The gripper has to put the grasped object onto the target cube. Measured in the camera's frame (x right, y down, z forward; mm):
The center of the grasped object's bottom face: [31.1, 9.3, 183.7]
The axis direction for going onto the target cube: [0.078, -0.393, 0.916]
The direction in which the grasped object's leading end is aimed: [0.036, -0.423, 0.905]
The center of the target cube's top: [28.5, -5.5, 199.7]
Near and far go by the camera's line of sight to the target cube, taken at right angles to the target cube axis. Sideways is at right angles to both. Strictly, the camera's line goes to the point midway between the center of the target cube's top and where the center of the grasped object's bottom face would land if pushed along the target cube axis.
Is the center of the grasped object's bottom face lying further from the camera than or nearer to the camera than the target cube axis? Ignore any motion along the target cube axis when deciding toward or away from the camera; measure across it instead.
further
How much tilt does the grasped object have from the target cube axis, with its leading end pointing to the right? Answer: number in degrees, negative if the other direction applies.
-2
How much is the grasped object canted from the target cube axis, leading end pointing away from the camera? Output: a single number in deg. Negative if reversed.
-2
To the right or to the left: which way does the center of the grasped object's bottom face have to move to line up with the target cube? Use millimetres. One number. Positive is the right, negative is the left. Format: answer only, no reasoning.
-2.7
